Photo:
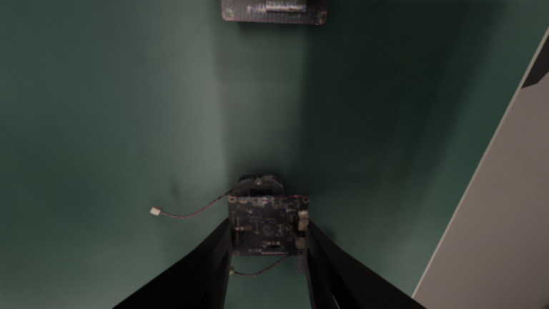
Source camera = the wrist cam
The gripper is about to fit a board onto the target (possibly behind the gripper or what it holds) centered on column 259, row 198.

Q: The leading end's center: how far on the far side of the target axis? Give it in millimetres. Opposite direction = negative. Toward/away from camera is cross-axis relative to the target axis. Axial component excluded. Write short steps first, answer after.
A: Leading end at x=267, y=225, target at x=259, y=198
Gap along the axis ≈ 11.2 mm
Pushed straight on, it lands at x=268, y=210
Its miss has a component of 11.9 px away from the camera
Scale that way ≈ 1.46 px/mm
Offset = 11.9 / 1.46 = 8.2 mm
Answer: 8.2
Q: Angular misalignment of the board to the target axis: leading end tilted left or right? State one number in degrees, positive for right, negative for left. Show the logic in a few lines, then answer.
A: Leading end at x=267, y=225
10 mm back along its center line: x=268, y=241
If it were straight, that would be at x=267, y=241
The difference has a component of 0.2 px right
At about 2.16 px/mm, that's 0.2 / 2.16 = 0.1 mm
Its rear end leans asin(0.1 / 10) = 1° that way, so its leading end points left
Answer: -1
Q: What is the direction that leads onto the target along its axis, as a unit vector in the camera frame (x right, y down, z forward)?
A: [-0.03, -0.41, 0.91]
